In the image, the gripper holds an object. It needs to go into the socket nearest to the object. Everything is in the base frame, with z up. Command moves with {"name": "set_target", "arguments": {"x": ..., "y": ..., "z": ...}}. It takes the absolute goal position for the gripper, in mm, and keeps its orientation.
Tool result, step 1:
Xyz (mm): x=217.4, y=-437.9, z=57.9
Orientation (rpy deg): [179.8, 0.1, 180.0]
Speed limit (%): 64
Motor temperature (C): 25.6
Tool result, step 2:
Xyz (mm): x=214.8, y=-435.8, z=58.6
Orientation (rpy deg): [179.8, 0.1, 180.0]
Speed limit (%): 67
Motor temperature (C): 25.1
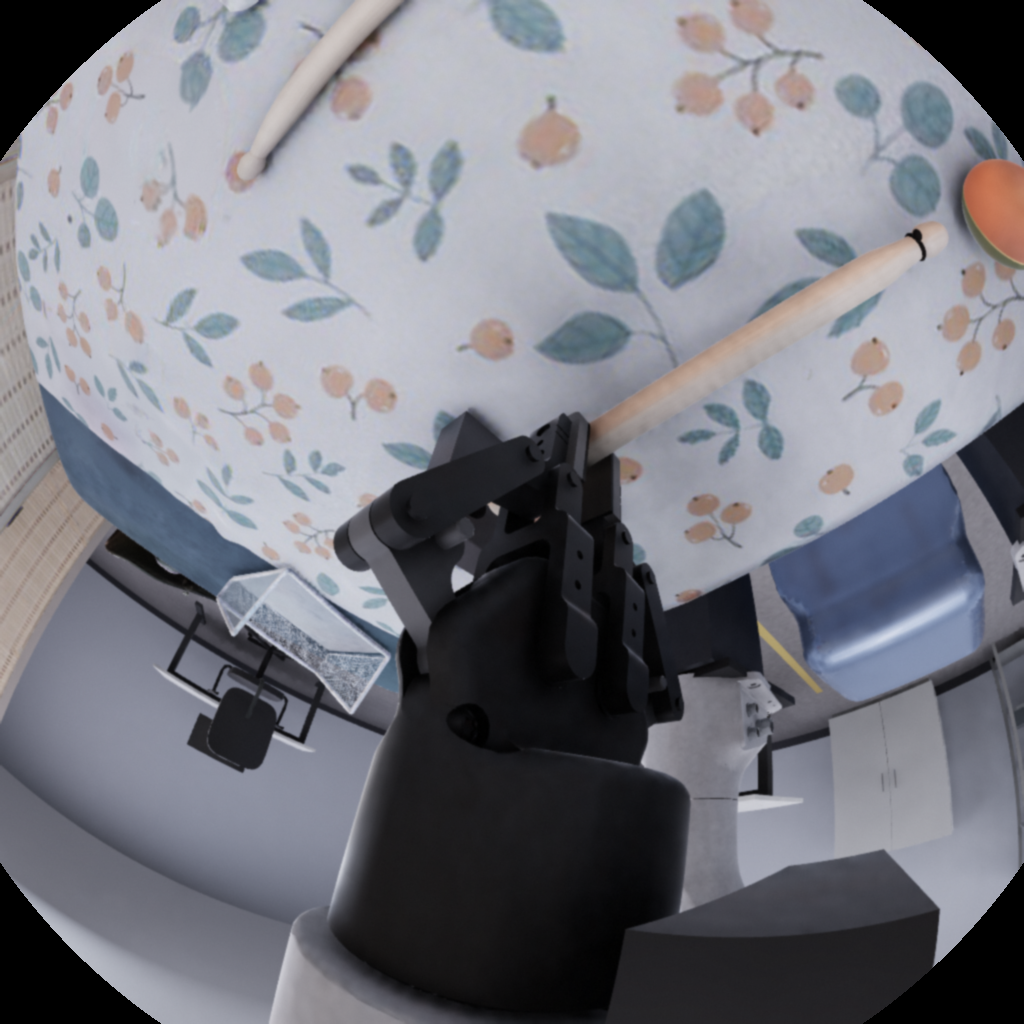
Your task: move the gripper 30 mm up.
{"name": "set_target", "arguments": {"x": 214.8, "y": -435.8, "z": 88.6}}
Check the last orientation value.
[179.8, 0.1, 180.0]
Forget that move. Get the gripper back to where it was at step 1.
{"name": "set_target", "arguments": {"x": 217.4, "y": -437.9, "z": 57.9}}
